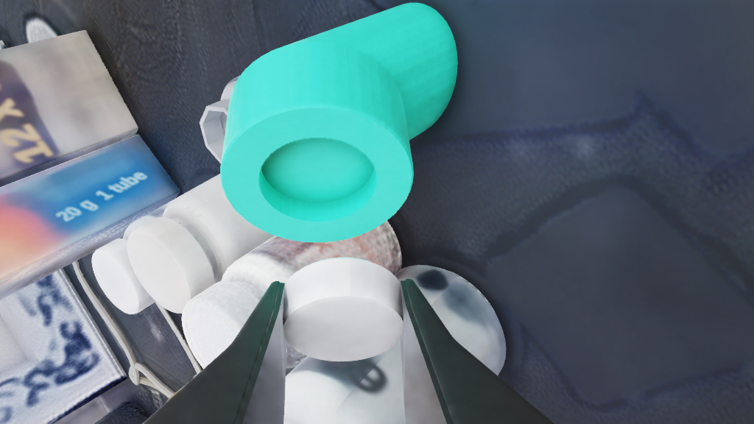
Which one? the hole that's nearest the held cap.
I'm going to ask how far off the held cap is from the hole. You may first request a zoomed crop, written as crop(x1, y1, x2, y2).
crop(220, 60, 530, 370)
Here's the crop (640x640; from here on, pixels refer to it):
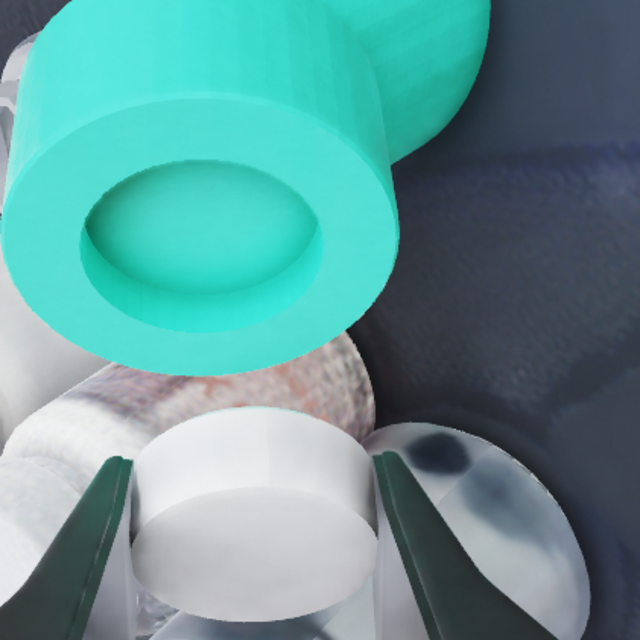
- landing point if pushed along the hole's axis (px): x=244, y=278
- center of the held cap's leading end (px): x=252, y=474
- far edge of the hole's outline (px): x=206, y=333
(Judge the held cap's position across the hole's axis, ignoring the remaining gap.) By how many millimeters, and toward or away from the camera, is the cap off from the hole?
4.9 mm away from the camera.
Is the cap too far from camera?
Yes
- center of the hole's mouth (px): x=202, y=252
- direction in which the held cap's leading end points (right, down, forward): [-0.05, -0.74, 0.67]
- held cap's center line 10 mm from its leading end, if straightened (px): x=255, y=552
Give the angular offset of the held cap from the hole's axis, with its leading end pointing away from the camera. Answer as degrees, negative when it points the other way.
0
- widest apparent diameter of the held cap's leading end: 244 px
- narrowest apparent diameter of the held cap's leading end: 143 px
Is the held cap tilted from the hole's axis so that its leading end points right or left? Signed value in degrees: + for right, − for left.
1
